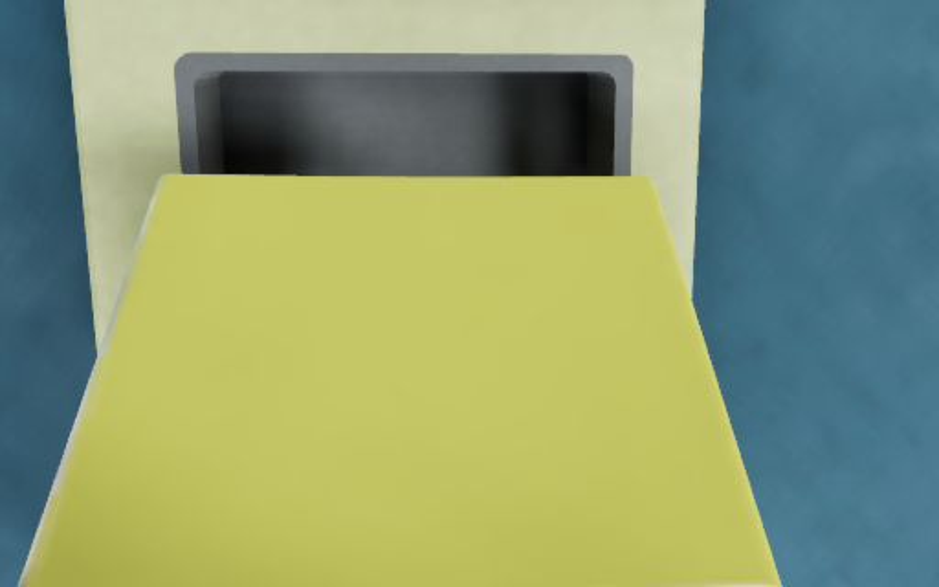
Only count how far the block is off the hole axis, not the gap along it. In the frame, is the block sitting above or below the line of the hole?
Below

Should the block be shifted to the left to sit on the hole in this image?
No

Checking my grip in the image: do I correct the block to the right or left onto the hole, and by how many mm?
Right, 0.7 mm

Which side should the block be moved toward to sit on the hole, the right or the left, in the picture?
right

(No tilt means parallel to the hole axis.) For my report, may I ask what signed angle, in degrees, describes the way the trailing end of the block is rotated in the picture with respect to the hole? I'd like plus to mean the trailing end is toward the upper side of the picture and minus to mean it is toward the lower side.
-27.7°

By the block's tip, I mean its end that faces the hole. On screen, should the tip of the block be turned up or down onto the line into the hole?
down
